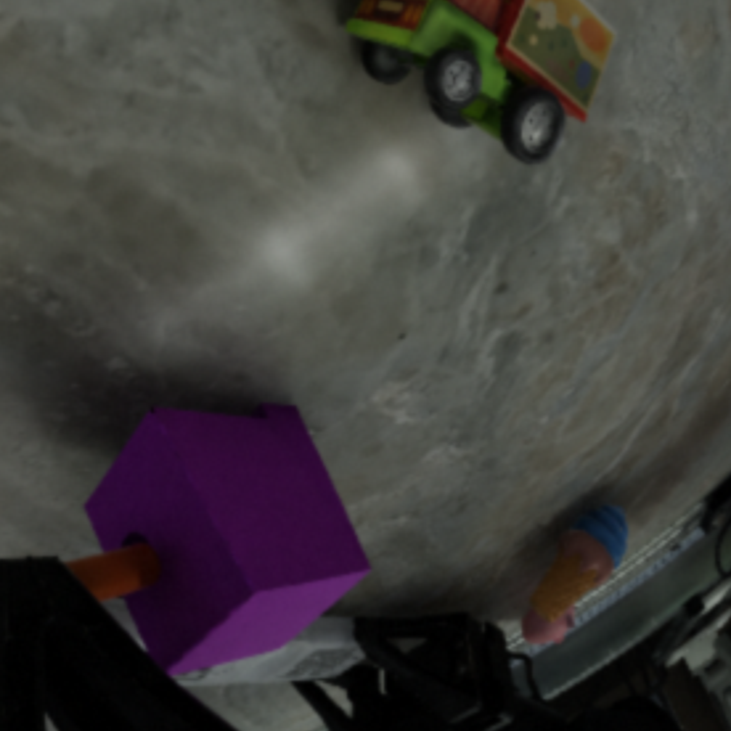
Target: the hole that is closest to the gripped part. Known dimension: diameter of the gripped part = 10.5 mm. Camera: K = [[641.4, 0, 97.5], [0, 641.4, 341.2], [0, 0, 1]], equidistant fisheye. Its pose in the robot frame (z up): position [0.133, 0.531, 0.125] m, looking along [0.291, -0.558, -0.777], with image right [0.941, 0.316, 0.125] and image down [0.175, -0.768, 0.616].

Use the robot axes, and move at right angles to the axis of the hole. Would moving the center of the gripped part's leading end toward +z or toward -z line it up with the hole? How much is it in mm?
-z, 4.7 mm
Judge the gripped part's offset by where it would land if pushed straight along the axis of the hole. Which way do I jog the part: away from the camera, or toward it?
away
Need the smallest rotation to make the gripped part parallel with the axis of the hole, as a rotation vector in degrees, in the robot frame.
[-2, -10, -1]
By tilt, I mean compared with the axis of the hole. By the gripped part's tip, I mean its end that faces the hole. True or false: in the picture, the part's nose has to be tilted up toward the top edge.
False
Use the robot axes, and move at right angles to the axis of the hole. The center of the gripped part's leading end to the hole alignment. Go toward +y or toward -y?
-y
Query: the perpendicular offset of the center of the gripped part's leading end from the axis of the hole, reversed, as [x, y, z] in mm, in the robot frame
[-1.9, -5.1, -4.7]
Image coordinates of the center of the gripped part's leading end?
x=147, y=563
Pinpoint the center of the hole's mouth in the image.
x=135, y=558
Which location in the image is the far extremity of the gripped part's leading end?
x=132, y=565
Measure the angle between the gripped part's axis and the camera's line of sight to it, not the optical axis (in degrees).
49°
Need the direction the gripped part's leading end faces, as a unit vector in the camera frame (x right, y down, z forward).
[0.77, 0.01, 0.64]
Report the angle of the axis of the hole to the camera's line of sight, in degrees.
53°
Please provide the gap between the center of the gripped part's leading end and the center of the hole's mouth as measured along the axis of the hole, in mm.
2.0 mm
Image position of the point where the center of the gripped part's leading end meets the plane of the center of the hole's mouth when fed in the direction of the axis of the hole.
x=154, y=563
